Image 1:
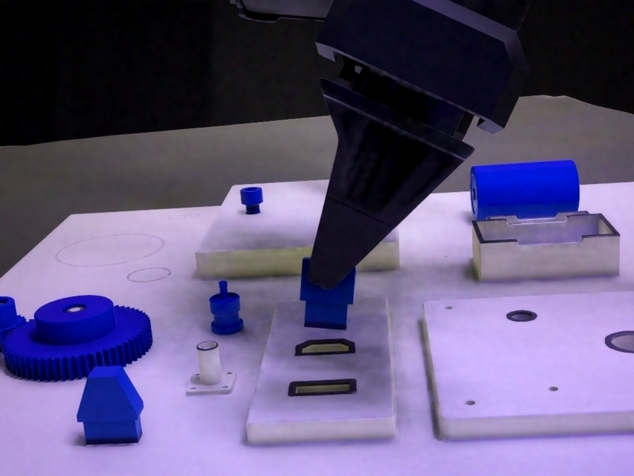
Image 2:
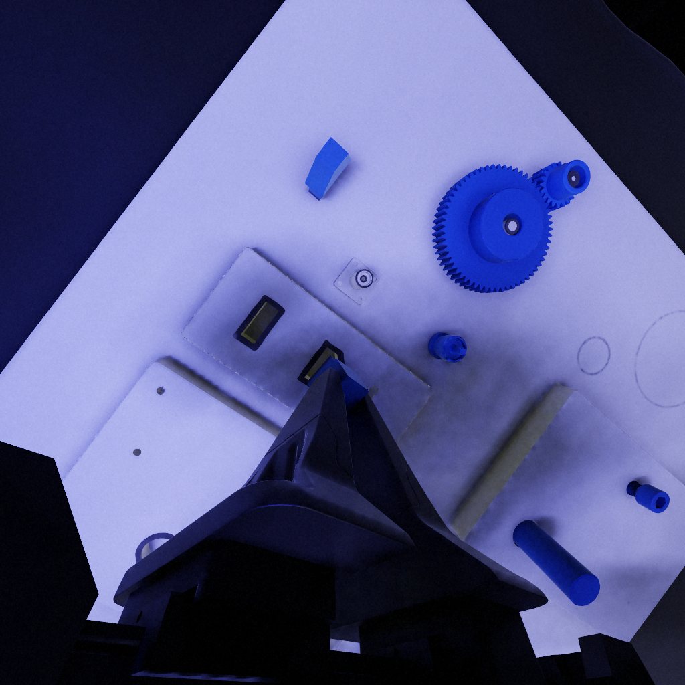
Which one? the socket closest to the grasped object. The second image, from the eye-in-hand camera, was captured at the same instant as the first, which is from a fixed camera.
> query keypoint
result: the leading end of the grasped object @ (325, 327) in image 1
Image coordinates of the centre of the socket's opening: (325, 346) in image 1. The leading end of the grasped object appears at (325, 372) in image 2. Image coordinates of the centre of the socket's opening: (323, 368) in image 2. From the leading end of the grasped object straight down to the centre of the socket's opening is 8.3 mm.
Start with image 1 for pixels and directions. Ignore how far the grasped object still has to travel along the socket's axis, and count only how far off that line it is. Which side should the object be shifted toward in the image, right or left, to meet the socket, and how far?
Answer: Left, 1 mm
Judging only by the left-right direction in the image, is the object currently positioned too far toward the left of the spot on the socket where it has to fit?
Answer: No
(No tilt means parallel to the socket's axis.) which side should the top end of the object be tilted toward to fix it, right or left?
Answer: left
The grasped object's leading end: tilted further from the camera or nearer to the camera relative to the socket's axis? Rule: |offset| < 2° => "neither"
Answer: nearer
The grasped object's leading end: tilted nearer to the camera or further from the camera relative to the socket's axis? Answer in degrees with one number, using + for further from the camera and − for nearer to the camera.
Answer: -14
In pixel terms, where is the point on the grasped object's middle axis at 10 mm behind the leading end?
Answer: (327, 301)
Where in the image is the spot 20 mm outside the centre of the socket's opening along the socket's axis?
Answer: (321, 299)
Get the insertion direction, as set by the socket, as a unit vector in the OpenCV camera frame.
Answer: [0.07, 0.96, 0.28]
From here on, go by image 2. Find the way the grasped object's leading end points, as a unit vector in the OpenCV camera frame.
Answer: [-0.28, -0.35, 0.89]
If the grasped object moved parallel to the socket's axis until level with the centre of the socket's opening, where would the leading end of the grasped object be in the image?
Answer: (323, 369)
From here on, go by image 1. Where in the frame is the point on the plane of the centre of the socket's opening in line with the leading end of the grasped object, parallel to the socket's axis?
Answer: (327, 346)
